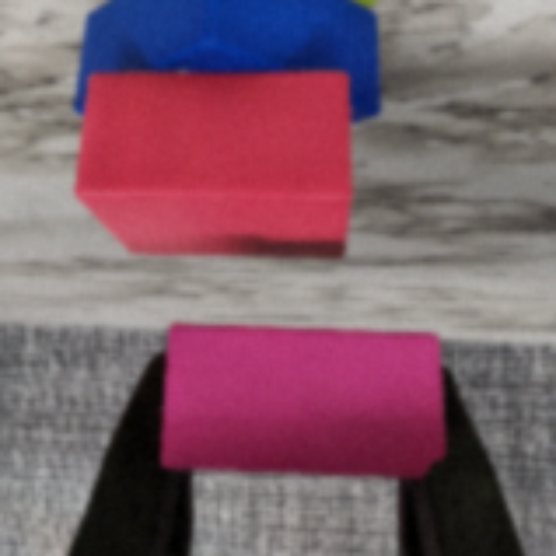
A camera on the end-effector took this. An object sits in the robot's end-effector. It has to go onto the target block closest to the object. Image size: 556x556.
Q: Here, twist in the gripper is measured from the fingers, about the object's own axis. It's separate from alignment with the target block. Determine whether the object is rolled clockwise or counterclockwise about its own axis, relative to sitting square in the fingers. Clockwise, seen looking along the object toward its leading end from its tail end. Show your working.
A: Across its leading end, its midline runs from [177, 330] to [412, 340]
Square in the fingers, that would run from [179, 331] to [414, 339]
So it's rolled about 6° clockwise
Answer: Clockwise
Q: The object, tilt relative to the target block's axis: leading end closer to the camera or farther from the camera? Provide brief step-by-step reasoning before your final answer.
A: If it were straight, the object would be seen about 83° from end-on
It's seen about 87° from end-on
Its tail end leans 87 - 83 = 4° farther from the camera, so its leading end points closer to the camera
Answer: Closer
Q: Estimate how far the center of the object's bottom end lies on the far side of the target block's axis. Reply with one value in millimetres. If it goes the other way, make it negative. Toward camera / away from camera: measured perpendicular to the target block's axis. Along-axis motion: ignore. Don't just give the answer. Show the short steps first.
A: Leading end at [294, 335], target block at [224, 232]
Gap along the axis ≈ 10.7 mm
Pushed straight on, it lands at [295, 250]
Its miss has a component of 15.9 px farther from the camera
Scale that way ≈ 1.83 px/mm
Offset = 15.9 / 1.83 = 8.7 mm
Answer: +8.7
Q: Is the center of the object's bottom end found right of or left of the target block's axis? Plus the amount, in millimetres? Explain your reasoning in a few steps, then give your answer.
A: Leading end at [294, 335], target block at [224, 232]
Gap along the axis ≈ 10.7 mm
Pushed straight on, it lands at [295, 250]
Its miss has a component of 72.0 px right
Scale that way ≈ 7.83 px/mm
Offset = 72.0 / 7.83 = 9.2 mm
Answer: Right, 9.2 mm
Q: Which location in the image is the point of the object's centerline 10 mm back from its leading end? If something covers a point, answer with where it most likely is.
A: [294, 421]
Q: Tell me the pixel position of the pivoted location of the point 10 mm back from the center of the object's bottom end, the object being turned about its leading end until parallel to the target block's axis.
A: [294, 421]
